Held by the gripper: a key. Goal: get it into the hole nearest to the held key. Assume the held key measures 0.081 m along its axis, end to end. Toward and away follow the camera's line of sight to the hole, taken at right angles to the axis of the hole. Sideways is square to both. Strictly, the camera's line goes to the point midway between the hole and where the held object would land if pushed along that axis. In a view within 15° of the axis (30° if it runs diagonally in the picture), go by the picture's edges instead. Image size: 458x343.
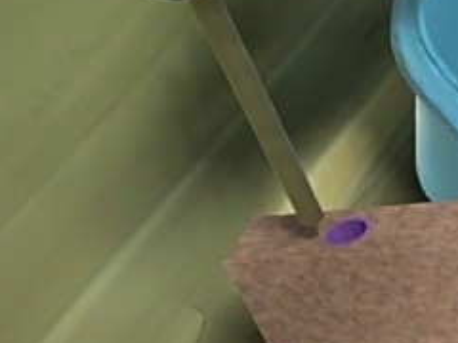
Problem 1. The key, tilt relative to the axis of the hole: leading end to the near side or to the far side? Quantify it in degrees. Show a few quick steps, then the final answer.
If it were straight, the key would be seen about 61° from end-on
It's seen about 61° from end-on
Its tail end leans 61 - 61 = 0°
Answer: 0°
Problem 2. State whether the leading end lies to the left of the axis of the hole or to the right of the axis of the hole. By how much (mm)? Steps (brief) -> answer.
Leading end at [312, 219], hole at [347, 231]
Gap along the axis ≈ 4.1 mm
Pushed straight in, it lands at [320, 237]
Its miss has a component of 26.5 px left
Scale that way ≈ 5.59 px/mm
Offset = 26.5 / 5.59 = 4.7 mm
Answer: Left, 4.7 mm
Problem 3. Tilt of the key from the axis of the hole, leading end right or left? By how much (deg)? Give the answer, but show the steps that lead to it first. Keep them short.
Leading end at [312, 219]
30 mm back along its center line: [236, 65]
If it were straight, that would be at [243, 62]
The difference has a component of 8.2 px left
At about 6.55 px/mm, that's 8.2 / 6.55 = 1.3 mm
Its tail end leans asin(1.3 / 30) = 2° that way, so its leading end points right
Answer: Right, 2°
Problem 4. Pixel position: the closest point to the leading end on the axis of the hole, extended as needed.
[339, 213]
